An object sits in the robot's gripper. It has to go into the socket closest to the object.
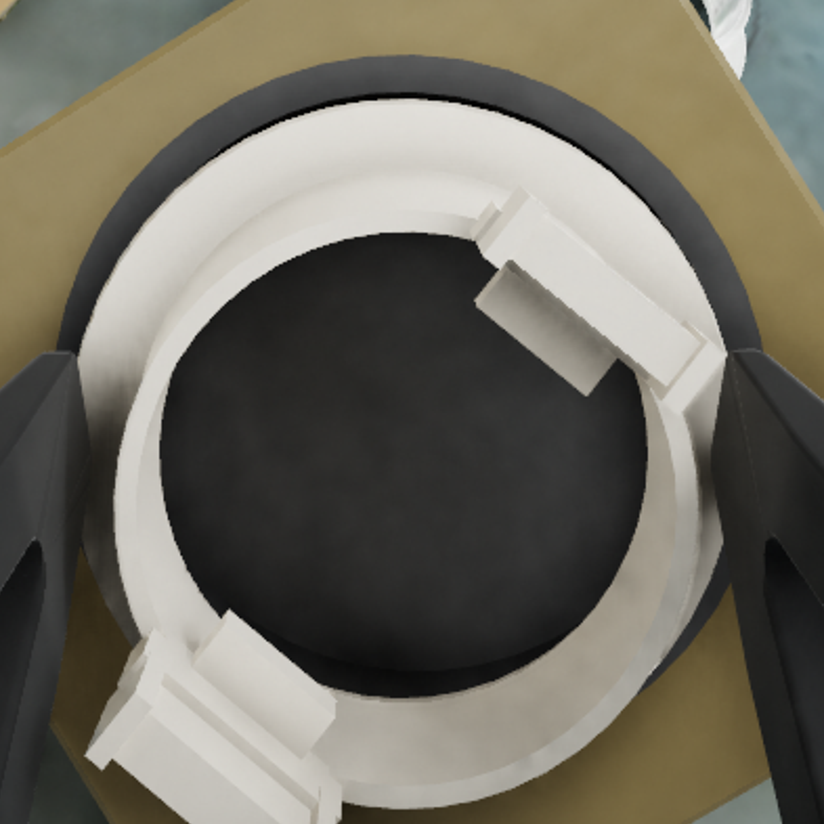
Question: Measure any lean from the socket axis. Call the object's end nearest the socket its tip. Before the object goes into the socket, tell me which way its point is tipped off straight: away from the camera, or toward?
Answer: Away

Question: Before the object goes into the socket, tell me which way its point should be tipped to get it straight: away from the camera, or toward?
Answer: Toward

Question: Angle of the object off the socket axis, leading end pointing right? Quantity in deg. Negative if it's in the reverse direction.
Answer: -3

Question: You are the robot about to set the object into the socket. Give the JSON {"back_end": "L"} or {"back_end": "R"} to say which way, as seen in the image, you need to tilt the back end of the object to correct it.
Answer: {"back_end": "L"}

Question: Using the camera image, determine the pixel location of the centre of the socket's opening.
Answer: (404, 414)

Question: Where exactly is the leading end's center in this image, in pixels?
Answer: (403, 432)

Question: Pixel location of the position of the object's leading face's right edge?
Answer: (732, 474)

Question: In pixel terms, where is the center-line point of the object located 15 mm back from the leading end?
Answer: (406, 491)

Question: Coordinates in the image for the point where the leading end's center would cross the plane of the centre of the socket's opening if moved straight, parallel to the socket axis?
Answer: (405, 413)
